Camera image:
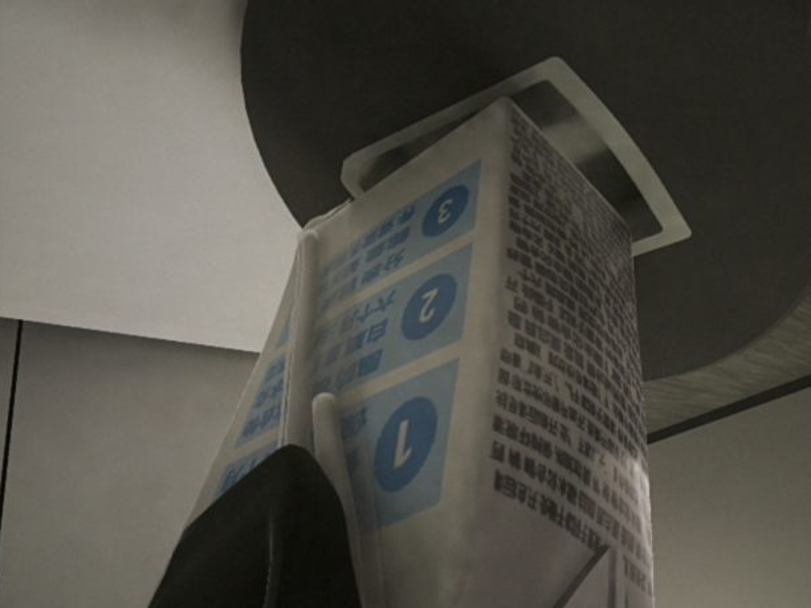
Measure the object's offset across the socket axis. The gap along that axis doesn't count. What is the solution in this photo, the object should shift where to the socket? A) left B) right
B

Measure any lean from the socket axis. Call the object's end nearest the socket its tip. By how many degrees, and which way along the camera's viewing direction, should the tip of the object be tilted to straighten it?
13° toward the camera

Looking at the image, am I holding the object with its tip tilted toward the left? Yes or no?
Yes

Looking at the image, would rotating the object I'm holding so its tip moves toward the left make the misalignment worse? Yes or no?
Yes

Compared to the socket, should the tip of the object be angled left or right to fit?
Right.
